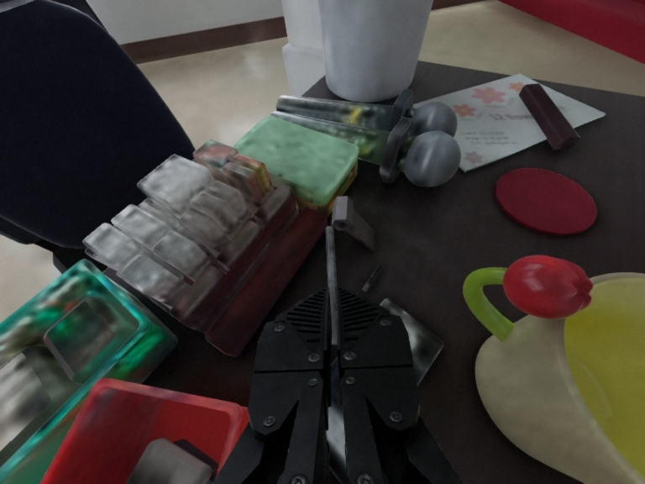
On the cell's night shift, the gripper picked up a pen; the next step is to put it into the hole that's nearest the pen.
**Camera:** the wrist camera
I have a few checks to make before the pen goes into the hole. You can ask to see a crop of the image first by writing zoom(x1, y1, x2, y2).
zoom(260, 190, 360, 290)
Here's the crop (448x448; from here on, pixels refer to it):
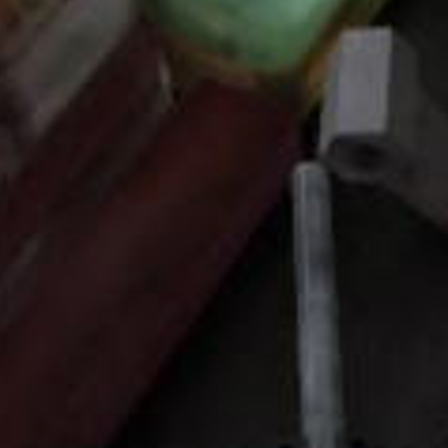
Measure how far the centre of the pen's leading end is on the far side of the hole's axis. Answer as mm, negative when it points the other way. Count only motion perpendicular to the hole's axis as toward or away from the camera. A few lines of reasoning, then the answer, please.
Leading end at [309, 169], hole at [365, 158]
Gap along the axis ≈ 4.8 mm
Pushed straight in, it lands at [311, 148]
Its miss has a component of 5.2 px closer to the camera
Scale that way ≈ 3.12 px/mm
Offset = 5.2 / 3.12 = 1.7 mm
=> -1.7
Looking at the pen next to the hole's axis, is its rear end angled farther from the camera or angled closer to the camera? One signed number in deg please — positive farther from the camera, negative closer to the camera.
-2
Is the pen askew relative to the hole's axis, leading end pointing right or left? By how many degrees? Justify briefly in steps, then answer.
Leading end at [309, 169]
50 mm back along its center line: [323, 422]
If it were straight, that would be at [282, 424]
The difference has a component of 40.1 px right
At about 6.25 px/mm, that's 40.1 / 6.25 = 6.4 mm
Its rear end leans asin(6.4 / 50) = 7° that way, so its leading end points left
=> 7 degrees left
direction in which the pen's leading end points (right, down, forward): [-0.03, -0.84, 0.55]
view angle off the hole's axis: 55 degrees
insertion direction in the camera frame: [0.10, -0.85, 0.52]
